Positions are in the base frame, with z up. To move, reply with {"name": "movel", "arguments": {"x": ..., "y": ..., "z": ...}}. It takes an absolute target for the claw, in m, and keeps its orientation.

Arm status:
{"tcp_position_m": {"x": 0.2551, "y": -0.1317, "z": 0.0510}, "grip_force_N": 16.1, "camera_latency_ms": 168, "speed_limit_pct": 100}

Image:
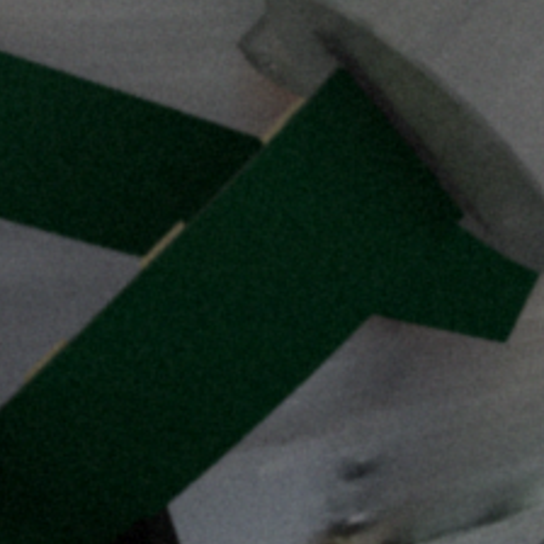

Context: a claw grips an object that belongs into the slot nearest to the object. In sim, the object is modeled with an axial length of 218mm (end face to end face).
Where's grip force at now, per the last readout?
16.1 N
